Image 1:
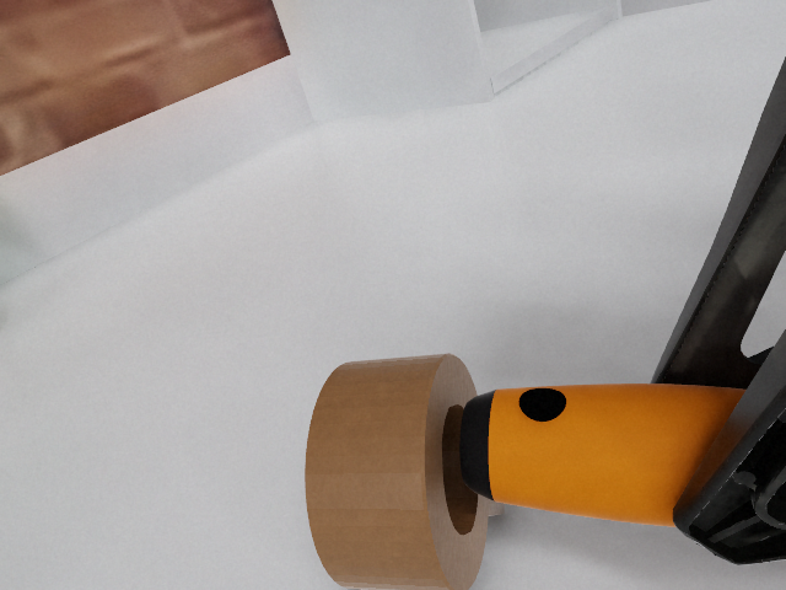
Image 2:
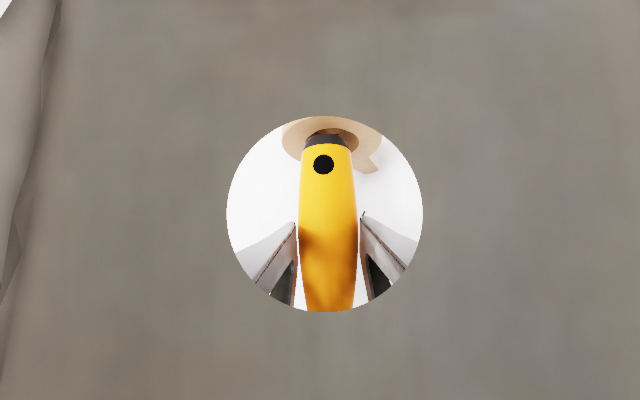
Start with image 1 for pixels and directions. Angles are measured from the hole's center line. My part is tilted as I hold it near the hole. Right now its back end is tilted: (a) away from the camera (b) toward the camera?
a
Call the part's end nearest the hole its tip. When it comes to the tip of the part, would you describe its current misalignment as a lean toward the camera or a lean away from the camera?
Toward
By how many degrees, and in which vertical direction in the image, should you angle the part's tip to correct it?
5° down
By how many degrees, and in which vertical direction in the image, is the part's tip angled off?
5° up
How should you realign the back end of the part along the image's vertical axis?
Tilt it up
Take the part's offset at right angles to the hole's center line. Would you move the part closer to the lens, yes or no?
No
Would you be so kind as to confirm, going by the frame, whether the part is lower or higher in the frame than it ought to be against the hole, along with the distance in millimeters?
Higher, 5.2 mm
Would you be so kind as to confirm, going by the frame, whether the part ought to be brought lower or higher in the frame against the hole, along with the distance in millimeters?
Lower, 5.2 mm
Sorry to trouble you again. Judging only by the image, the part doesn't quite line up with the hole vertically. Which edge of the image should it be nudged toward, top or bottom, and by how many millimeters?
Bottom, 5.2 mm
